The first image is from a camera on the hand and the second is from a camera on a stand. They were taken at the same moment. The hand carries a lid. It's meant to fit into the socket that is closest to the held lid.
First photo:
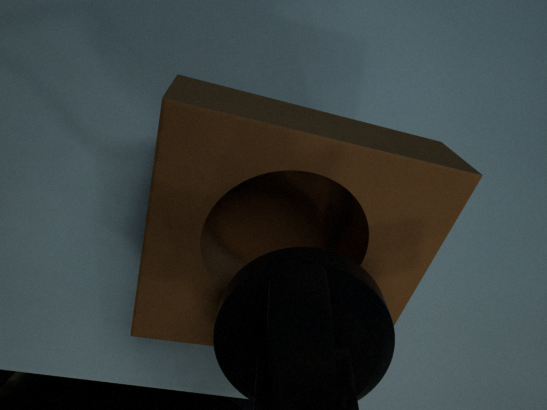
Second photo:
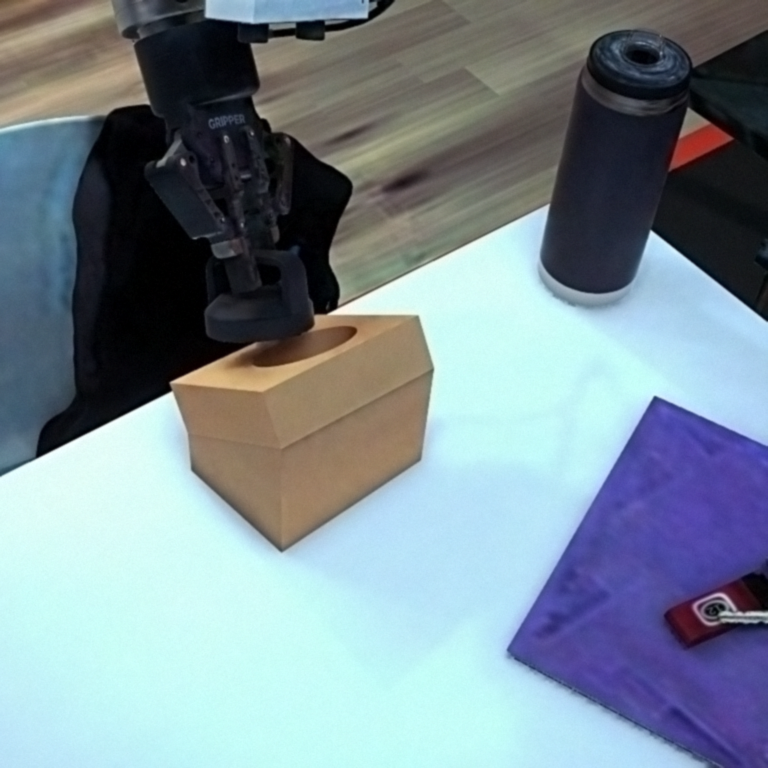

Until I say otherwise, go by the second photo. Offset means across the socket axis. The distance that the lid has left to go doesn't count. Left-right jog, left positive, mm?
-24.8 mm

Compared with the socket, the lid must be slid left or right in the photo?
Right

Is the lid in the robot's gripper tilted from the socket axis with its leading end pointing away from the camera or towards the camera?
Away

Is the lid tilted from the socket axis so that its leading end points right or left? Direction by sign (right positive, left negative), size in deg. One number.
-12

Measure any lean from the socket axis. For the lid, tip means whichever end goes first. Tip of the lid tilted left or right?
Left

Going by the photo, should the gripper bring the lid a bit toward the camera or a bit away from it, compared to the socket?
A bit toward the camera, 15.9 mm.

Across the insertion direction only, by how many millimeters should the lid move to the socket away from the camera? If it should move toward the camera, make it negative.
-15.9 mm
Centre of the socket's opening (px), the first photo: [285, 246]
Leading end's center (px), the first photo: [302, 322]
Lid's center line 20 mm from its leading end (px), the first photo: [303, 353]
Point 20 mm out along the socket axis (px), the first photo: [290, 276]
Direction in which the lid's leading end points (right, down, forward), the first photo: [0.04, -0.33, 0.94]
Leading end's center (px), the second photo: [260, 328]
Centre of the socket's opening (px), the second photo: [304, 346]
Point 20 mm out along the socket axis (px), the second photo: [295, 319]
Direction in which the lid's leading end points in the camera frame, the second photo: [0.07, 0.95, 0.29]
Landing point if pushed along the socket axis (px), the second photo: [268, 352]
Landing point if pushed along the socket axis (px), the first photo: [296, 293]
